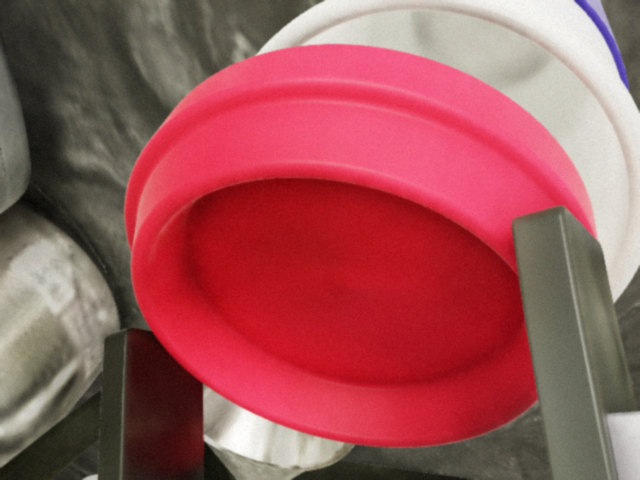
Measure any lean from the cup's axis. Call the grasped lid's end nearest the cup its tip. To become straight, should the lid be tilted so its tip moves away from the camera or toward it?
It should be tilted so its tip moves away from the camera.
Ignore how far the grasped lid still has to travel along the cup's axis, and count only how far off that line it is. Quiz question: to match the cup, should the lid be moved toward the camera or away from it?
Toward it
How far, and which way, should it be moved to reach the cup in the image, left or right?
8.0 mm right
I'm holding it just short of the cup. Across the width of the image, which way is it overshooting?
To the left.
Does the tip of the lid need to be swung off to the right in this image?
Yes.
